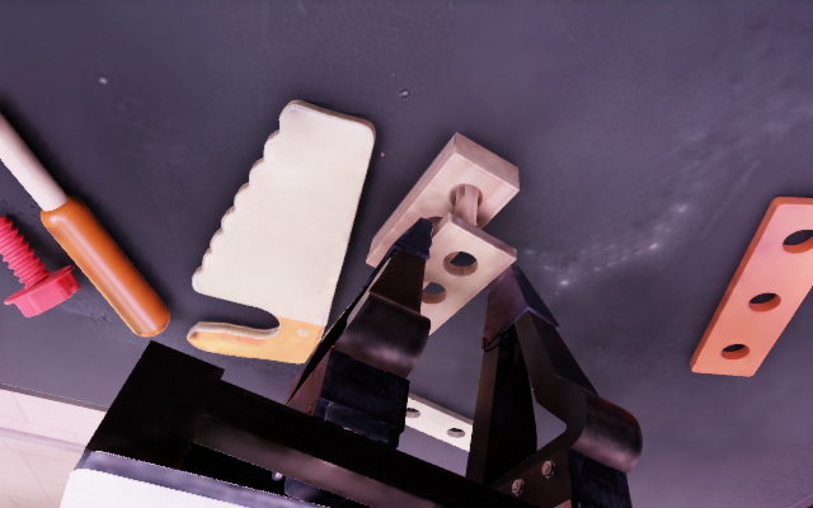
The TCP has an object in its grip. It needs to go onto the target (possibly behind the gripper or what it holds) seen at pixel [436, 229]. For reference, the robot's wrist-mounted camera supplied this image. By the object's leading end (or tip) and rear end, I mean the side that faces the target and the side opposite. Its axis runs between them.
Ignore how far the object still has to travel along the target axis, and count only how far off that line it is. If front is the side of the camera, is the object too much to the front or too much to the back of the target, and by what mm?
Too much to the back, 9.1 mm.
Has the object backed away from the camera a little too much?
Yes
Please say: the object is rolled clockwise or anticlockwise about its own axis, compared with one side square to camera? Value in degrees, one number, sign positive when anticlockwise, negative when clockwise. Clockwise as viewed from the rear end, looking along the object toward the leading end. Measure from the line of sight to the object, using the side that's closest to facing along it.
-28
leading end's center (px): (429, 283)
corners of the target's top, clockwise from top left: (454, 150), (521, 190), (421, 291), (364, 263)
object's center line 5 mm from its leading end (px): (428, 293)
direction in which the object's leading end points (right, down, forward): [0.13, -0.69, 0.71]
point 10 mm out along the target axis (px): (434, 246)
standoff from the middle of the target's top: 21.7 mm
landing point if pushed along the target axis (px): (434, 246)
